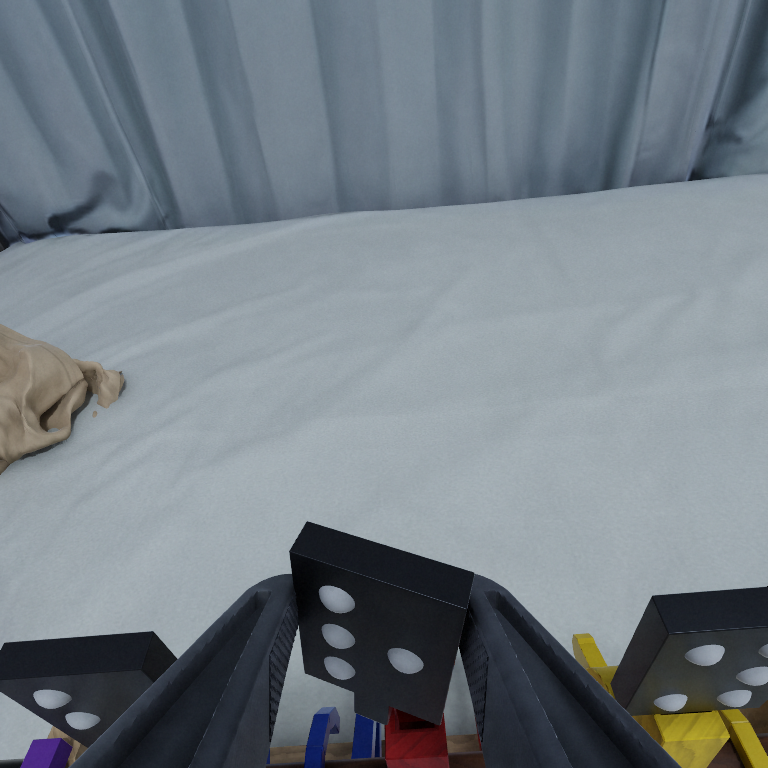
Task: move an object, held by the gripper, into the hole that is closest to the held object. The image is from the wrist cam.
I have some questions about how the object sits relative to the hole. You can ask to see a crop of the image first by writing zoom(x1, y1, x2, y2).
zoom(270, 548, 490, 768)
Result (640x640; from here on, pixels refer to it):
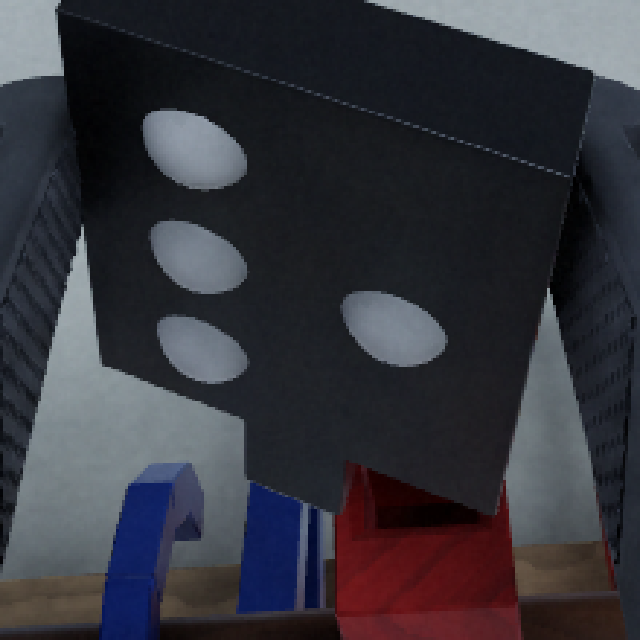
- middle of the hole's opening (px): (418, 478)
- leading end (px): (302, 480)
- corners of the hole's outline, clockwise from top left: (354, 434), (476, 426), (484, 524), (357, 532)
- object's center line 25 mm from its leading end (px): (309, 322)
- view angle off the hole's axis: 21°
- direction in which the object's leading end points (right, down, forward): [-0.03, 0.81, 0.58]
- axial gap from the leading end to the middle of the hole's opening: 4 mm
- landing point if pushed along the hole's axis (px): (308, 501)
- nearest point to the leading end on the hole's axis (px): (414, 456)
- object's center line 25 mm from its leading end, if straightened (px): (257, 329)
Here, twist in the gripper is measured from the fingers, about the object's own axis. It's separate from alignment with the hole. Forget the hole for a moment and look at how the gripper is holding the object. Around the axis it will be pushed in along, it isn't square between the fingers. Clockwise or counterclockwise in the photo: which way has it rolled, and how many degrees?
clockwise, 19 degrees
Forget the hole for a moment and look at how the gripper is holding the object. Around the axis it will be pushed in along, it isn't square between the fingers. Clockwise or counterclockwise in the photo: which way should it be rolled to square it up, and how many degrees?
counterclockwise, 19 degrees
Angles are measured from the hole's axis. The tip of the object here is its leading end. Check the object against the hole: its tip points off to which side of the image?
Left
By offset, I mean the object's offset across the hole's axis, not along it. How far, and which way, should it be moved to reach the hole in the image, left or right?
9 mm right
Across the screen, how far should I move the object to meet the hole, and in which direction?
9 mm to the right
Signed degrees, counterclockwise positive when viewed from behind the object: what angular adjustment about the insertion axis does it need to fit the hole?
+20
